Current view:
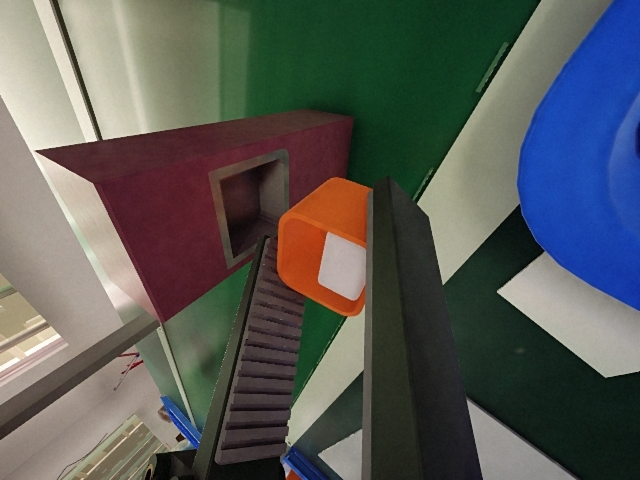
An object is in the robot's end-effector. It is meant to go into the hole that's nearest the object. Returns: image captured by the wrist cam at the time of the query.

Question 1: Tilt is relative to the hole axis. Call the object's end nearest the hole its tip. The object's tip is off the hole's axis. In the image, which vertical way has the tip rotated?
Up

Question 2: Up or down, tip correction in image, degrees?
Down 2°

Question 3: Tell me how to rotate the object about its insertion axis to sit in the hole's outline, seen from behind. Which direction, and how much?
Clockwise, 2 degrees

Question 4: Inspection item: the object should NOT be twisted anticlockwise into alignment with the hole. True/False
True

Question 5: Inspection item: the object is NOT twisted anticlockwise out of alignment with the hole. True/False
False

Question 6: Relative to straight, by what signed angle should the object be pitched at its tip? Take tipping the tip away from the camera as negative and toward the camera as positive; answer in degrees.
-7°

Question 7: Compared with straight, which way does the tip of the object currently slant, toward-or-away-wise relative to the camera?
Toward the camera
